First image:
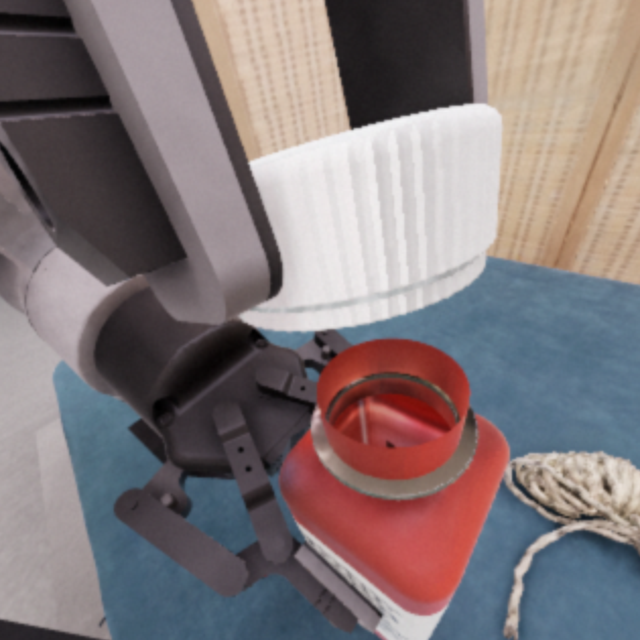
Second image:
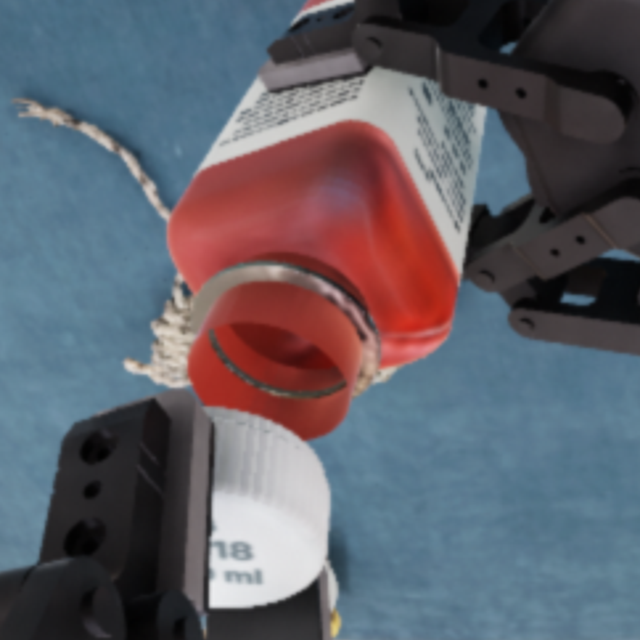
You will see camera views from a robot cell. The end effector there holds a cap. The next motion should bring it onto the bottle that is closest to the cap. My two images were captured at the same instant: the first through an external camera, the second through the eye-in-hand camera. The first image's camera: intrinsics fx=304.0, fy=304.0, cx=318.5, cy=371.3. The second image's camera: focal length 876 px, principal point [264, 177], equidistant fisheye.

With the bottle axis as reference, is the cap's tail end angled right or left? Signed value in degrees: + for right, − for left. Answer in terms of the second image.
11
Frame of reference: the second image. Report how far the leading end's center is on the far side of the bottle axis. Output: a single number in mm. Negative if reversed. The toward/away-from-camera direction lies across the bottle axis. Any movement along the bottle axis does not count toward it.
-6.6
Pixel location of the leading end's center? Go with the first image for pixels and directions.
[351, 278]
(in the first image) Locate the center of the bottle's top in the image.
[389, 417]
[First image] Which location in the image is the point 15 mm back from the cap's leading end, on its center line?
[333, 173]
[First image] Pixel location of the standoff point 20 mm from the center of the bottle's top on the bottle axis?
[388, 361]
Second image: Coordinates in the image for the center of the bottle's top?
[283, 343]
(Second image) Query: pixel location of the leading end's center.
[215, 474]
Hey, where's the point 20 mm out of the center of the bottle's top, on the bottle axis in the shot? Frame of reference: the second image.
[257, 410]
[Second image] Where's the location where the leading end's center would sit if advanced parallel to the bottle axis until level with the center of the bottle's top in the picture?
[279, 319]
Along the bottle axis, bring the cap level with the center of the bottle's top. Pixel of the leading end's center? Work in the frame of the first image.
[367, 430]
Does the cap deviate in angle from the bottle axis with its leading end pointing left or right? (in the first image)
right
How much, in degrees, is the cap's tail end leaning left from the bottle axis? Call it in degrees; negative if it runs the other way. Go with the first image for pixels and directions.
4
